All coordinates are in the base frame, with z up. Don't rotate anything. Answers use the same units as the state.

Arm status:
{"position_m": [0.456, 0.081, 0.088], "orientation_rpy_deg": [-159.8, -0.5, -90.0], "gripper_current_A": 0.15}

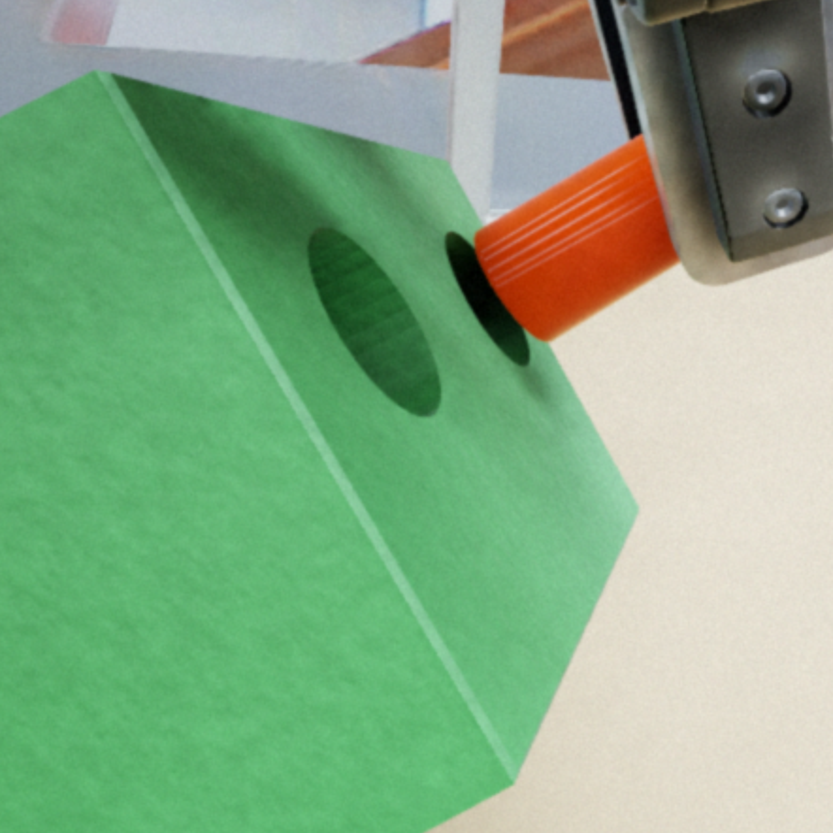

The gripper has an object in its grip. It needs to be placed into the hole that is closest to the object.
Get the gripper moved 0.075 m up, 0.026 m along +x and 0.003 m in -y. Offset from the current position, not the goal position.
[0.026, -0.003, 0.075]
